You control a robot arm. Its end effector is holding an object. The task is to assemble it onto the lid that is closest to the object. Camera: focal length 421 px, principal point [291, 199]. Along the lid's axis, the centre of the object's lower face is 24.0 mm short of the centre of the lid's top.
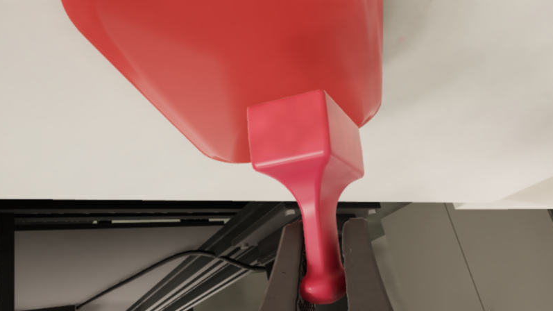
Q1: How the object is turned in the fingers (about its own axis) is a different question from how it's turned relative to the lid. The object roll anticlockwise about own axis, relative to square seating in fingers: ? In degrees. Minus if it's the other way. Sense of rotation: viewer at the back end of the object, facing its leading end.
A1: 10
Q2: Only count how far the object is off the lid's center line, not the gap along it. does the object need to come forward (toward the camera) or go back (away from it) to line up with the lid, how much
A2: back, 12 mm
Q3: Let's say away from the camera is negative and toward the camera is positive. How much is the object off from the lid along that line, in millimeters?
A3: +12 mm
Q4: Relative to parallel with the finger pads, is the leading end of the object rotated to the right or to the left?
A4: Left
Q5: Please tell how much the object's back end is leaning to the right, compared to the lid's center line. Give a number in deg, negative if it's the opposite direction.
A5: -8
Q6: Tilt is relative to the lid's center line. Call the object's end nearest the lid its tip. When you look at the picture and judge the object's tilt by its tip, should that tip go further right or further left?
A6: The tip should go further left.
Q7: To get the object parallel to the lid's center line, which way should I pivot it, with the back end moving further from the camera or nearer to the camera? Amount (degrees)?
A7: 12° nearer
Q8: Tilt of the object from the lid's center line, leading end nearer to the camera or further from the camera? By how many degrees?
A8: 12° nearer
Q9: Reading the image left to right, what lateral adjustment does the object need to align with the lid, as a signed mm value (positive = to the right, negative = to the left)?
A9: -9 mm
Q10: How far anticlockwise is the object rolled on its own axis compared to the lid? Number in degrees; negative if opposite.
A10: 12
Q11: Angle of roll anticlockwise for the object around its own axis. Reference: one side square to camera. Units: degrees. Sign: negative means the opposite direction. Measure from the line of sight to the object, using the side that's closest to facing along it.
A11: 17
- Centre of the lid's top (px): [269, 83]
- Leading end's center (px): [309, 118]
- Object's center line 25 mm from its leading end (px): [318, 201]
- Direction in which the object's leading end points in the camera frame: [-0.10, -0.99, 0.12]
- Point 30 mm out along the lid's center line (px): [288, 160]
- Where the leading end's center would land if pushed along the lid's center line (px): [291, 52]
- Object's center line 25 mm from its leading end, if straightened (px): [330, 195]
